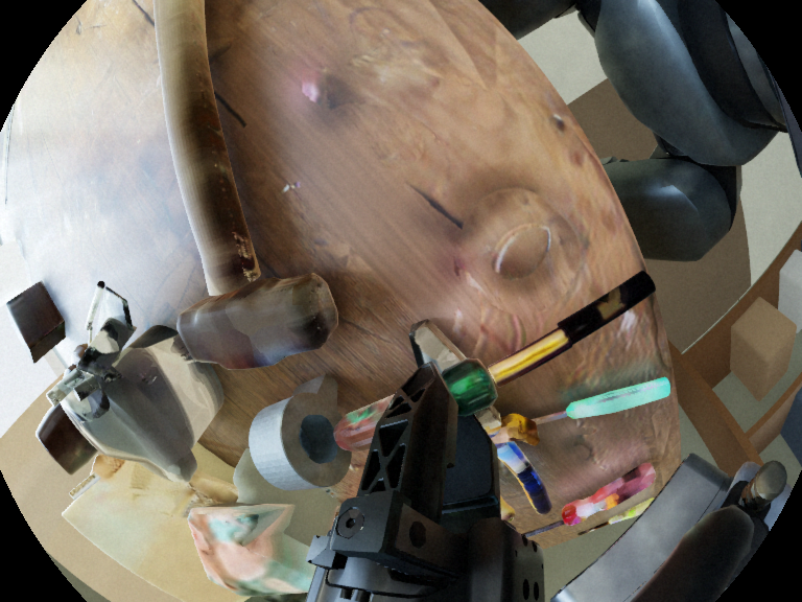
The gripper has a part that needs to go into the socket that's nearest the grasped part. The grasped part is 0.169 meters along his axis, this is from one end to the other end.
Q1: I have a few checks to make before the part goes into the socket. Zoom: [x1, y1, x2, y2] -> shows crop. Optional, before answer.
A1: [260, 360, 380, 480]
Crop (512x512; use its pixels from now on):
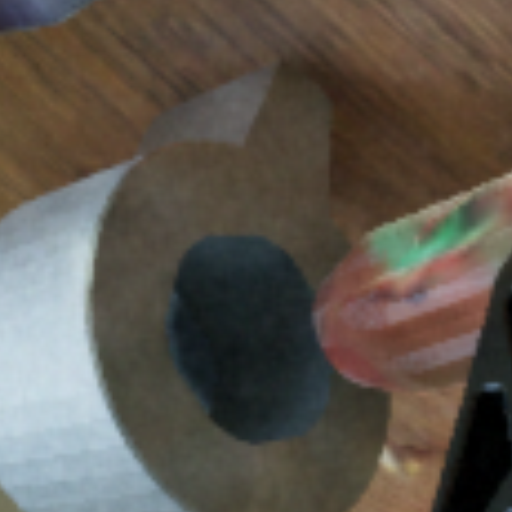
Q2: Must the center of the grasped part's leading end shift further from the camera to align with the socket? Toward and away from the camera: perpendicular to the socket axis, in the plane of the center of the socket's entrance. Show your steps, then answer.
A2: Leading end at (352, 331), socket at (255, 336)
Gap along the axis ≈ 4.2 mm
Pushed straight in, it lands at (328, 338)
Its miss has a component of 68.9 px further from the camera
Scale that way ≈ 5.32 px/mm
Offset = 68.9 / 5.32 = 13.0 mm
So: No
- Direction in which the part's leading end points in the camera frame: [-0.83, 0.48, 0.27]
